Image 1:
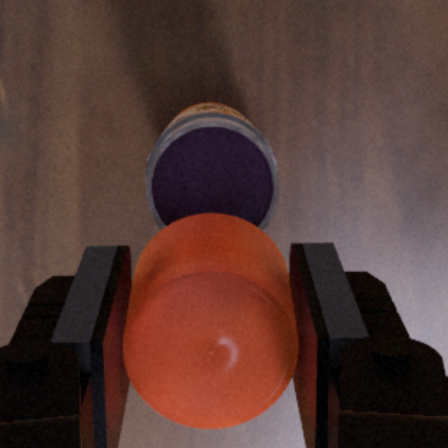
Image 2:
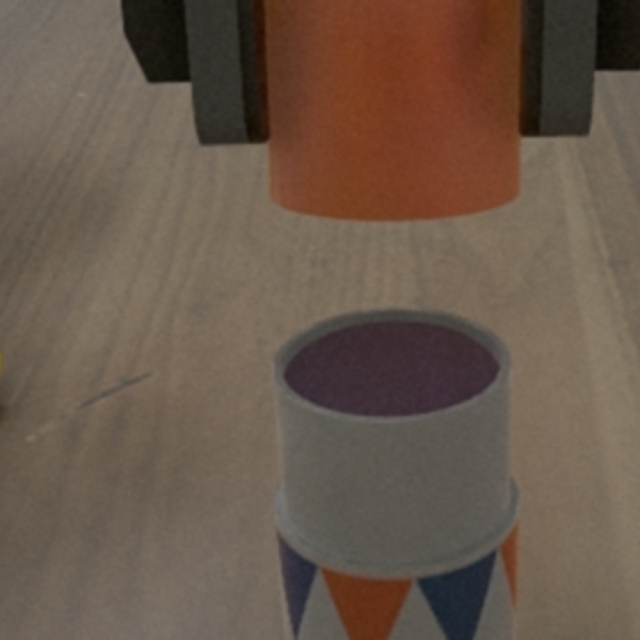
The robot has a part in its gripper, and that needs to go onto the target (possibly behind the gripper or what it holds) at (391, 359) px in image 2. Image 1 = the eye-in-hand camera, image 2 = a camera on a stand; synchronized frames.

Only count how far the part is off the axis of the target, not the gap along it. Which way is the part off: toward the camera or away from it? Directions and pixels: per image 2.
Away from the camera, 15.8 mm.
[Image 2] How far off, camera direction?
15.8 mm too far from the camera.
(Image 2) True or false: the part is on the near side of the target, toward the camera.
False
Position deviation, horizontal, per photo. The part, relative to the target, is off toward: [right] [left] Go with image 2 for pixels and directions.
Right
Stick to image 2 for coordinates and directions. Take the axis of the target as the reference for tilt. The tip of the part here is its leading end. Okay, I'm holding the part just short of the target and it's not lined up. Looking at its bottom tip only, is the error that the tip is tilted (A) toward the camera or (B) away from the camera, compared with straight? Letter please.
A
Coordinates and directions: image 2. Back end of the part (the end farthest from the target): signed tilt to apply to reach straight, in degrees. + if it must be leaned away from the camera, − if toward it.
-9.9°
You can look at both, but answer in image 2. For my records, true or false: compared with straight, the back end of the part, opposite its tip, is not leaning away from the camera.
False
